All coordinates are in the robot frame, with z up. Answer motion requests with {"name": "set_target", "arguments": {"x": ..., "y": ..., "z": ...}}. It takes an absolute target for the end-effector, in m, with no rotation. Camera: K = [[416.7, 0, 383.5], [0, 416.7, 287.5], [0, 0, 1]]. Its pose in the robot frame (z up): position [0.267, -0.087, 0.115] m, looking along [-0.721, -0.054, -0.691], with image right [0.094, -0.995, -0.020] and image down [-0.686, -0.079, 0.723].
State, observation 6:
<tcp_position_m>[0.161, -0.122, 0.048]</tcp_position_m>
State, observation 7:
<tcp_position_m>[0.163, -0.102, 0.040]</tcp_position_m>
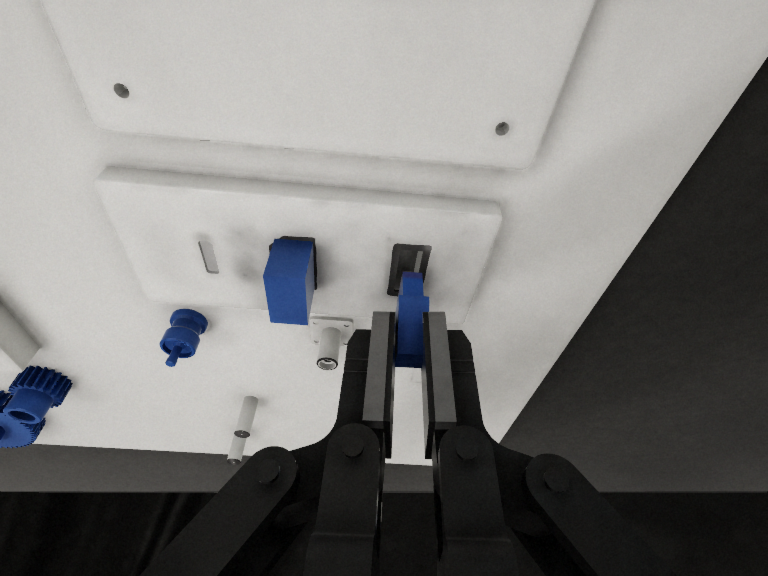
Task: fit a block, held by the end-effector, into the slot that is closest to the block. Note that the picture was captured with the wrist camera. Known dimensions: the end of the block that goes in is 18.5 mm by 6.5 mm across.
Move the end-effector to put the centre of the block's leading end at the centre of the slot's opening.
{"name": "set_target", "arguments": {"x": 0.169, "y": -0.101, "z": 0.038}}
